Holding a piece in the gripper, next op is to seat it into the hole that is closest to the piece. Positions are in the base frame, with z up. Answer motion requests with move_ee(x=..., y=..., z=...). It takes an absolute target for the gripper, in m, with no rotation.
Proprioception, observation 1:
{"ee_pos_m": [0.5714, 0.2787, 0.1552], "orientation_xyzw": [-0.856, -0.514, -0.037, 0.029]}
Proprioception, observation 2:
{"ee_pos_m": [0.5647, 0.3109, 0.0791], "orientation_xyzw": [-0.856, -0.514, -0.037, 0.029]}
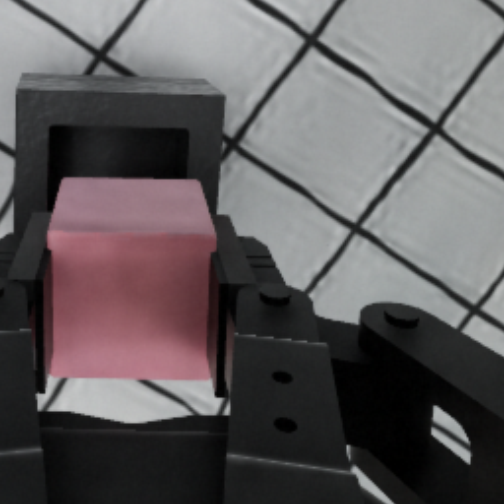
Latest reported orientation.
[-0.856, -0.514, -0.037, 0.029]
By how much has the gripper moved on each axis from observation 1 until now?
[-0.0067, 0.0322, -0.0761]
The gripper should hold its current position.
move_ee(x=0.5647, y=0.3109, z=0.0791)
